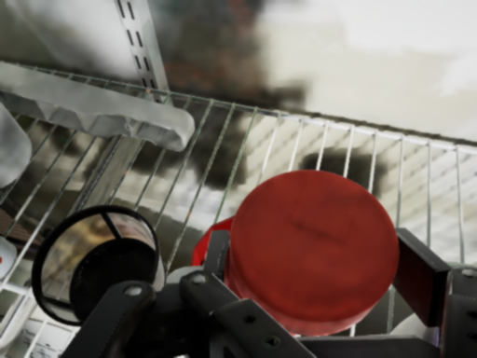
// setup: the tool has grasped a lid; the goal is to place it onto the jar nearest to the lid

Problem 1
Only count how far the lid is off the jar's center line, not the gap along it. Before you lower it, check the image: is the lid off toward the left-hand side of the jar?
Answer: No
